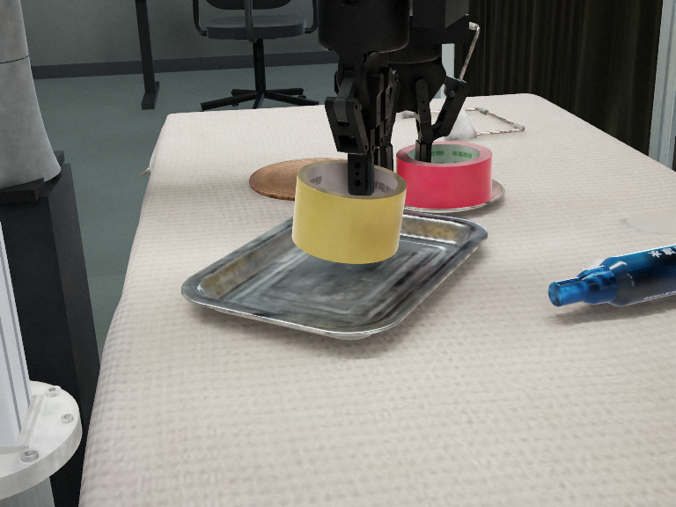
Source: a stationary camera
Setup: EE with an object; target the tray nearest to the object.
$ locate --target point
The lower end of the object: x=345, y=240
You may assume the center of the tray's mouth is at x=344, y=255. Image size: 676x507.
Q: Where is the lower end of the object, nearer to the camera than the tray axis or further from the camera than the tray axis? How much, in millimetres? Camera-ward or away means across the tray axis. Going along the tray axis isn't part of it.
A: Unclear from this view: somewhere between 3 mm nearer and 7 mm further. A closer look or another angle would help.
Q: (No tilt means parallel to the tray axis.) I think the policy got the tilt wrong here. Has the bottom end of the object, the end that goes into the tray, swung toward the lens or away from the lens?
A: away
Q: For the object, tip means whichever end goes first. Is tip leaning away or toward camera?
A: away
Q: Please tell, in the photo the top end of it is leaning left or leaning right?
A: right
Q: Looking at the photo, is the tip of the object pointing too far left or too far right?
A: It's pointing too far left.
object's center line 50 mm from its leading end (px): x=351, y=185
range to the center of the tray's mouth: 74.9 cm
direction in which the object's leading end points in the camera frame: [-0.10, 0.90, 0.42]
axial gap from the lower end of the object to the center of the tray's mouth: 13 mm
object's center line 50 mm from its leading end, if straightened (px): x=343, y=184
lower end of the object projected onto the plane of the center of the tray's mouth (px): x=345, y=254
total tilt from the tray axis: 8°
